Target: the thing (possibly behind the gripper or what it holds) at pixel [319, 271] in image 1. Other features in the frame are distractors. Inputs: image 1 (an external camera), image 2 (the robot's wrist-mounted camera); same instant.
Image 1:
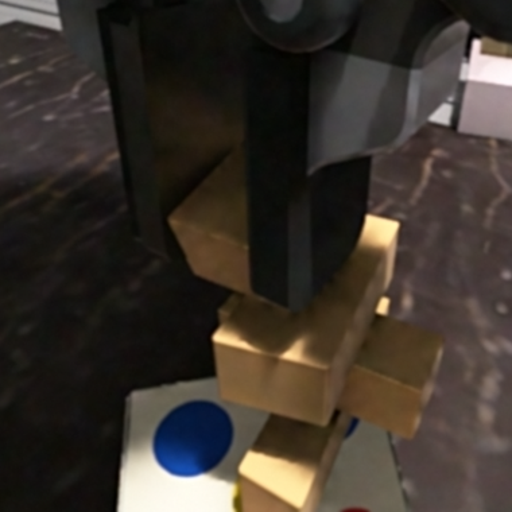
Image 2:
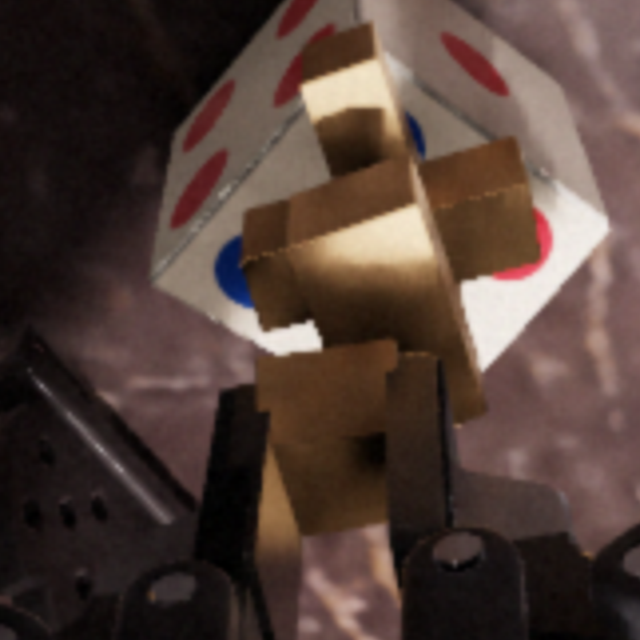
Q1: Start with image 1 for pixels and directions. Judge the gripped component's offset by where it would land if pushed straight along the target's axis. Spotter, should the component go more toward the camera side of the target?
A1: Yes
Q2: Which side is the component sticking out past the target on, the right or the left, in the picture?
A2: left
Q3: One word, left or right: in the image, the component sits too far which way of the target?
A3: left
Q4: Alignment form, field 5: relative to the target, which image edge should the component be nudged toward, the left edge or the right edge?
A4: Right edge
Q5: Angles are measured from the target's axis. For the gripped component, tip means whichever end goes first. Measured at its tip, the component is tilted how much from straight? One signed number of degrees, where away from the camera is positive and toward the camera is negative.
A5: +12°
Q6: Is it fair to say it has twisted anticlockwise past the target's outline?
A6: No
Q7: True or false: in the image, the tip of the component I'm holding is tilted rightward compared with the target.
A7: True
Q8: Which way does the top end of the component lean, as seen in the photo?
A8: Left
